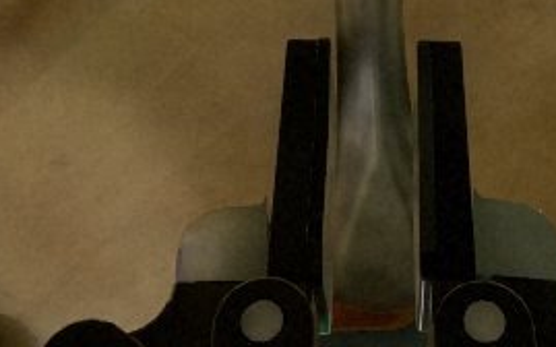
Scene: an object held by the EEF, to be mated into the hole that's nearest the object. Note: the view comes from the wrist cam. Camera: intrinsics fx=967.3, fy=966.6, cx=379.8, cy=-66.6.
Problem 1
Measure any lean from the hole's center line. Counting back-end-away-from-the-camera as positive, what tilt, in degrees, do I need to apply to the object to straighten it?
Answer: 5.8 degrees
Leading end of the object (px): [383, 306]
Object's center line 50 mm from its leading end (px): [376, 167]
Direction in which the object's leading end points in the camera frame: [0.03, 0.75, 0.67]

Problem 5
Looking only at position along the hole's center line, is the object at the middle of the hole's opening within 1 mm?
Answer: Yes
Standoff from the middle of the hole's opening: 0.4 mm
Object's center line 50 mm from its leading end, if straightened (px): [375, 144]
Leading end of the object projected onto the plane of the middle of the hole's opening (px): [383, 307]
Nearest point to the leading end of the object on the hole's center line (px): [334, 308]
